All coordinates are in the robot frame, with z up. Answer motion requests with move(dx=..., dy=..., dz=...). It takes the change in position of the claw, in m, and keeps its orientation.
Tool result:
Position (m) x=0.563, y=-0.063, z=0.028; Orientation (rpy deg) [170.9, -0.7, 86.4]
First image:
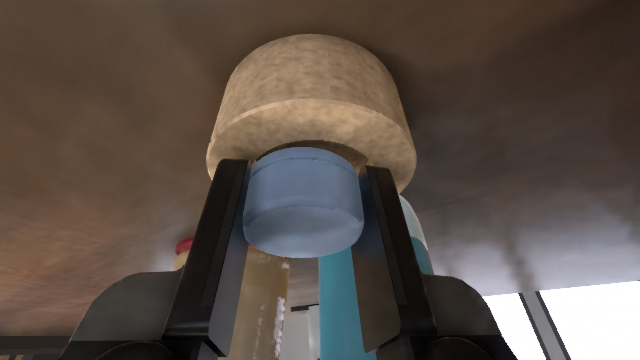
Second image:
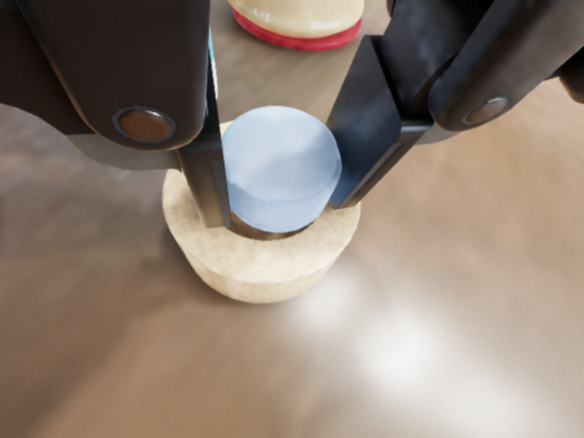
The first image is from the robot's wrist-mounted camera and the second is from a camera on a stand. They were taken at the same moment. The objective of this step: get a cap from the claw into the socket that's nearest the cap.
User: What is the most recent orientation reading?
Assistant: [170.9, -0.7, 86.4]

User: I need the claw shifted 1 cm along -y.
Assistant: move(dx=0.000, dy=-0.010, dz=0.000)
